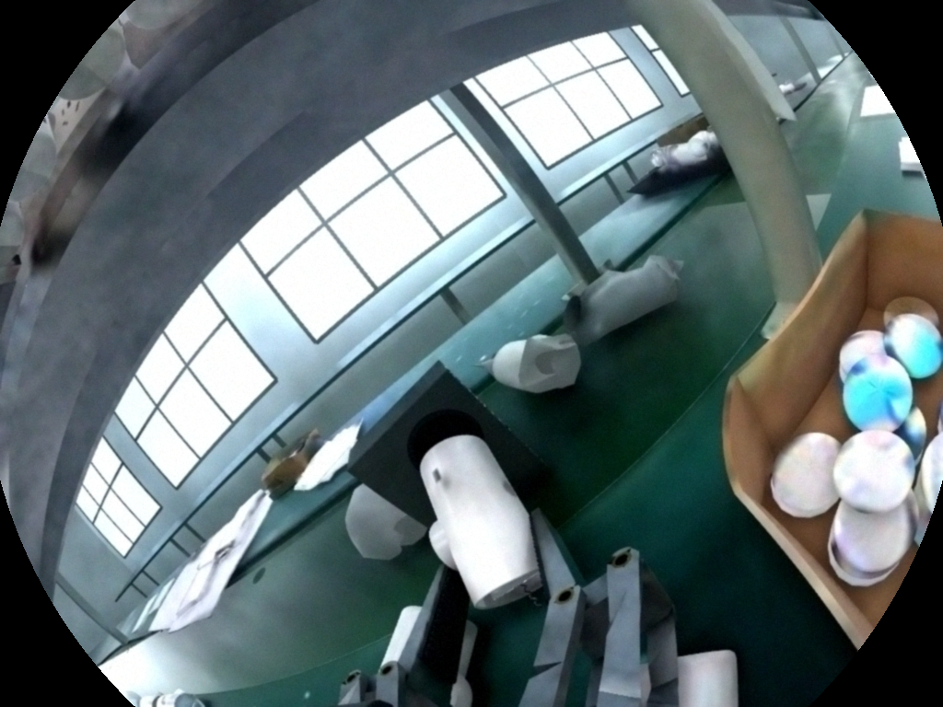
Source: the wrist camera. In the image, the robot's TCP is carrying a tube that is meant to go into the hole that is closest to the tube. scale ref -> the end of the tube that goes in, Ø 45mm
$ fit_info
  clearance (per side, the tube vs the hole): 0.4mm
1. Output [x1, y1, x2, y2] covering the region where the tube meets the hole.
[300, 310, 610, 620]
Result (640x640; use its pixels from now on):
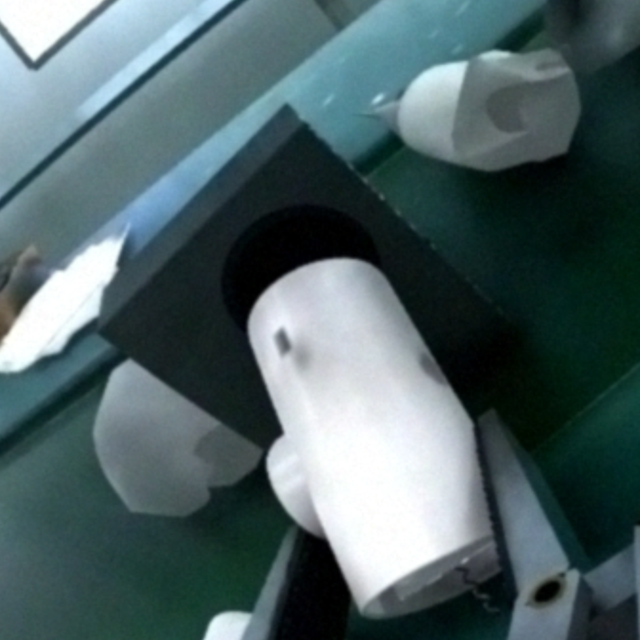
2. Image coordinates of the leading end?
[317, 307]
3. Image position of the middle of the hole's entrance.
[302, 280]
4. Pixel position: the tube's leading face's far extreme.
[333, 344]
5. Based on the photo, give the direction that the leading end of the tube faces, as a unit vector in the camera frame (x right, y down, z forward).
[-0.37, -0.50, 0.79]
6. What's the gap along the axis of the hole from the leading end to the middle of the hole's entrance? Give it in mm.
18.6 mm
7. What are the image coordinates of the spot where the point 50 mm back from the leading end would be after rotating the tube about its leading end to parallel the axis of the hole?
[360, 400]
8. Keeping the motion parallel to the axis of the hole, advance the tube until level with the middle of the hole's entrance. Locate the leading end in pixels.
[305, 281]
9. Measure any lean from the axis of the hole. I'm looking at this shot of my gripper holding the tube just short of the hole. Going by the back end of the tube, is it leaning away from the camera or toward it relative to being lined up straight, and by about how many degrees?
Away from the camera, 22.1°
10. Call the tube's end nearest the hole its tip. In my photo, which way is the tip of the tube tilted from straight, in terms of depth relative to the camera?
Toward the camera
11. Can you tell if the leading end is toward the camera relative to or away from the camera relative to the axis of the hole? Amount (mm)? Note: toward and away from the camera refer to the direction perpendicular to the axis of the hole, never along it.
away, 0.6 mm
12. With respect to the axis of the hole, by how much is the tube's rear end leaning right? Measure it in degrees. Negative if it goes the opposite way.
0.7
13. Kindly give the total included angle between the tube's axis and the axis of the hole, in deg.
22.1°
